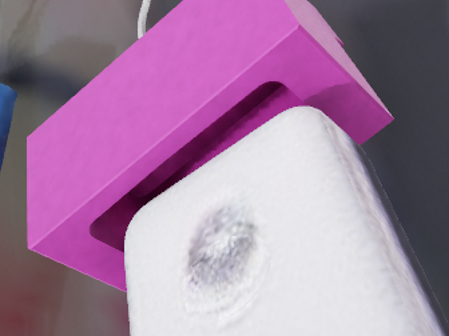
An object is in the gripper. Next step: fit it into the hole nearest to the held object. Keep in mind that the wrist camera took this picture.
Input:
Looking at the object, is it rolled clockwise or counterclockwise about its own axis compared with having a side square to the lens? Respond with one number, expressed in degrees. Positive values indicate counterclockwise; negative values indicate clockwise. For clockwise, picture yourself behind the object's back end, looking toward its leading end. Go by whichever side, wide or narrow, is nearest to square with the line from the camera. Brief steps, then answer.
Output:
Across its leading end, its midline runs from (160, 222) to (316, 119)
Square to the camera, that would run from (137, 199) to (331, 146)
So it's rolled about 28° counterclockwise
Answer: 28
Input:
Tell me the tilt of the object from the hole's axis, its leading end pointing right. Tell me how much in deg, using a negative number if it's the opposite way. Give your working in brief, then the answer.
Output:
Leading end at (235, 173)
30 mm back along its center line: (259, 266)
If it were straight, that would be at (268, 259)
The difference has a component of 10.0 px left
At about 3.95 px/mm, that's 10.0 / 3.95 = 2.5 mm
Its back end leans asin(2.5 / 30) = 5° that way, so its leading end points right
Answer: 5
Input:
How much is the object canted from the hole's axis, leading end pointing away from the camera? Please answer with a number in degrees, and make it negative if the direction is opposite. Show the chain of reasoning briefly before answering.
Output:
If it were straight, the object would be seen about 49° from end-on
It's seen about 53° from end-on
Its back end leans 53 - 49 = 4° farther from the camera, so its leading end points closer to the camera
Answer: -4
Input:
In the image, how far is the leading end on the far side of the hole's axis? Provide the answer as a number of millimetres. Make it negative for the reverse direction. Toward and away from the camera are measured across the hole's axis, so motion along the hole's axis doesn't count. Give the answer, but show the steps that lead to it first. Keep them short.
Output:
Leading end at (235, 173), hole at (206, 178)
Gap along the axis ≈ 5.3 mm
Pushed straight in, it lands at (230, 160)
Its miss has a component of 8.9 px closer to the camera
Scale that way ≈ 2.26 px/mm
Offset = 8.9 / 2.26 = 3.9 mm
Answer: -3.9
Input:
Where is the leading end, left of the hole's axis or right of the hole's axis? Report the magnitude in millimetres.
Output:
Right, 8.4 mm
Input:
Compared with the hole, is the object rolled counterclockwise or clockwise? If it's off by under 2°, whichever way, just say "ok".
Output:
ok
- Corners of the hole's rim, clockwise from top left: (79, 230), (271, 73), (331, 126), (152, 266)
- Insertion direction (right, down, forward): [-0.25, -0.53, 0.81]
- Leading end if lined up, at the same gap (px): (211, 191)
